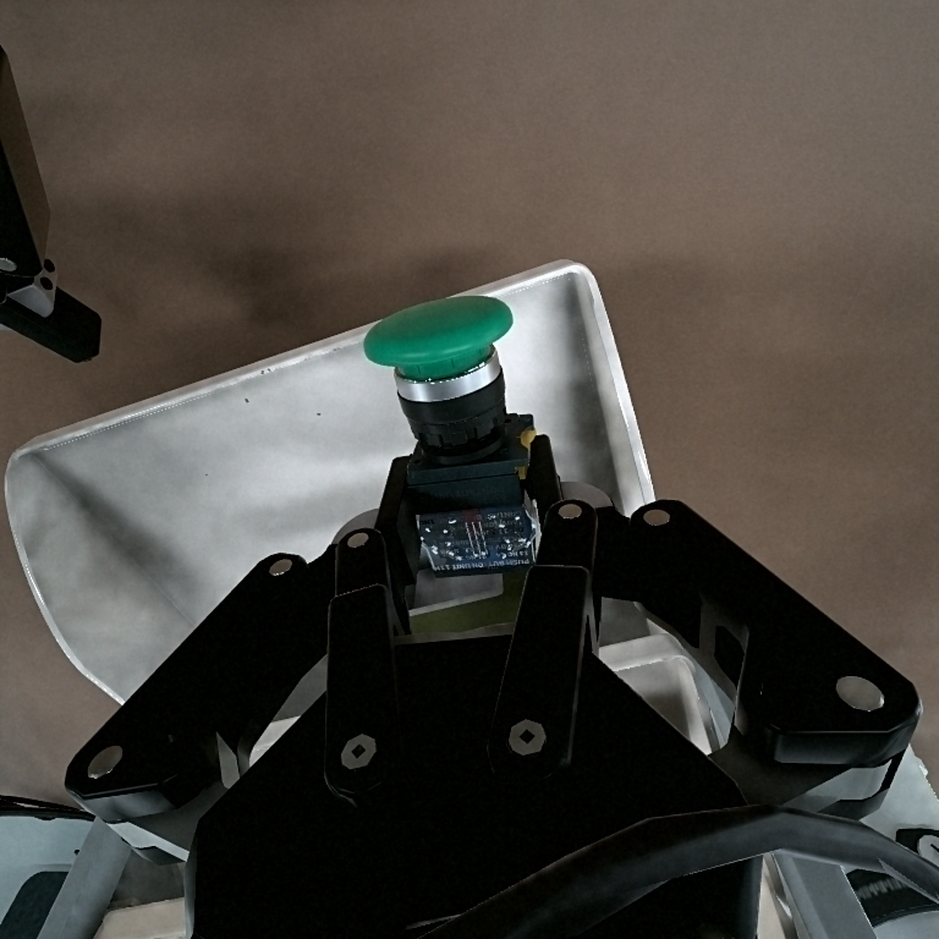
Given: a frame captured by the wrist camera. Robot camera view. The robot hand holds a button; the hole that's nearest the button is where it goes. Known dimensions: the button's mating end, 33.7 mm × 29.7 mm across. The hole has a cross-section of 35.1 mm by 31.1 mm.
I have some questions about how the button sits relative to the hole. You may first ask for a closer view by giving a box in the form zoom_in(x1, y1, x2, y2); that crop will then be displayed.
zoom_in(260, 190, 730, 660)
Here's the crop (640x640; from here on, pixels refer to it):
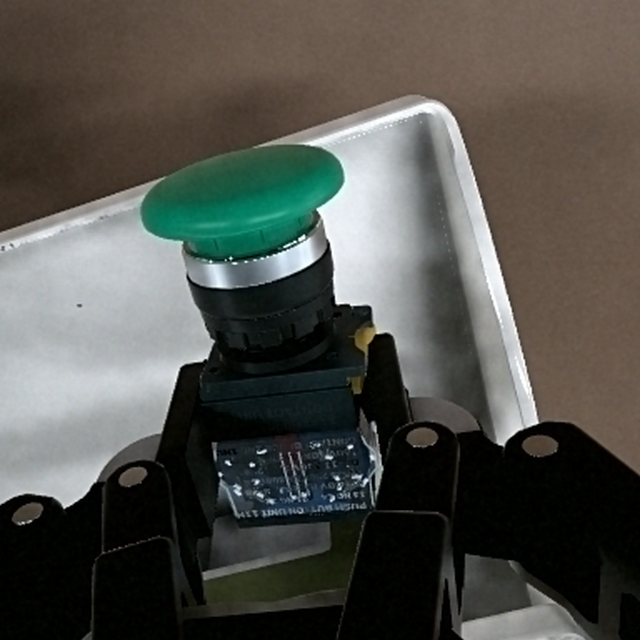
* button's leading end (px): (311, 482)
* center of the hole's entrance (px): (253, 515)
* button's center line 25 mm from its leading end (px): (291, 399)
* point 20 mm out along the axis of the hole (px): (225, 462)
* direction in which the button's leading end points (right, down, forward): [0.20, 0.83, 0.51]
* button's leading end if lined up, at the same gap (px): (237, 484)

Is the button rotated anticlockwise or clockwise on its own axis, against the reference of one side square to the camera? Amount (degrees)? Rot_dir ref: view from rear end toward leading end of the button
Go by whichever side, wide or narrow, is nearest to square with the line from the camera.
13.3° clockwise

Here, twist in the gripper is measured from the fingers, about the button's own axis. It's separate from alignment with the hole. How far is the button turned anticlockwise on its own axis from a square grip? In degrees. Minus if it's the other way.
-4.7

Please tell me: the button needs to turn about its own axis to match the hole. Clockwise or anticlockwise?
anticlockwise

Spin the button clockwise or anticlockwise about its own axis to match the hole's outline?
anticlockwise

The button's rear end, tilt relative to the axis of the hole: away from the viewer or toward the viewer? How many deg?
0.8° away

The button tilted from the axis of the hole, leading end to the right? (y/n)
no

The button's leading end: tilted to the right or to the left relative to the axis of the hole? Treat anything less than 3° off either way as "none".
left

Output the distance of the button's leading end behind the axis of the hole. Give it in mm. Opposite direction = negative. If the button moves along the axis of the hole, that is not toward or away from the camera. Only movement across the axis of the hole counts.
-12
